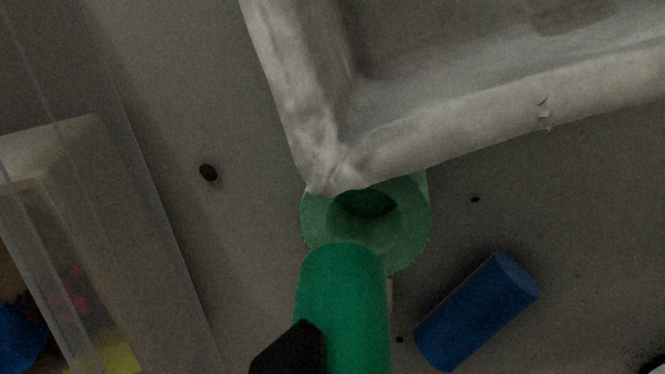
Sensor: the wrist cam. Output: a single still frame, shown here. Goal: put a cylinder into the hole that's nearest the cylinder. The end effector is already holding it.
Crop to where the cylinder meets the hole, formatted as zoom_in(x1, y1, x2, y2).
zoom_in(220, 74, 520, 374)
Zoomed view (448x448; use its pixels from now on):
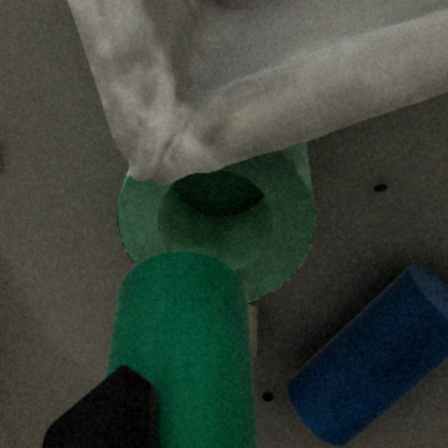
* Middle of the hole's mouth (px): [214, 222]
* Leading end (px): [182, 302]
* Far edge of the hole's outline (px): [207, 272]
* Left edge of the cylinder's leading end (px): [117, 295]
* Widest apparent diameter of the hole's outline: 116 px
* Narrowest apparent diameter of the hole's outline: 102 px
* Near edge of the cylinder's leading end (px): [190, 250]
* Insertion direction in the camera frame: [0.11, -0.40, 0.91]
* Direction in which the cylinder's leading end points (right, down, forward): [0.04, -0.51, 0.86]
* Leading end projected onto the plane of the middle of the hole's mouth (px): [194, 229]
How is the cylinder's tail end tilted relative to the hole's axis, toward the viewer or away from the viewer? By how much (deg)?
7° away
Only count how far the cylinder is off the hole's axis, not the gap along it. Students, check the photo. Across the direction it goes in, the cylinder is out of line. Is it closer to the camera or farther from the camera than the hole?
Farther
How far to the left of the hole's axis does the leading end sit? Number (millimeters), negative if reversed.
4.9
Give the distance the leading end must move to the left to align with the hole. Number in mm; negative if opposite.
-4.9
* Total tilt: 8°
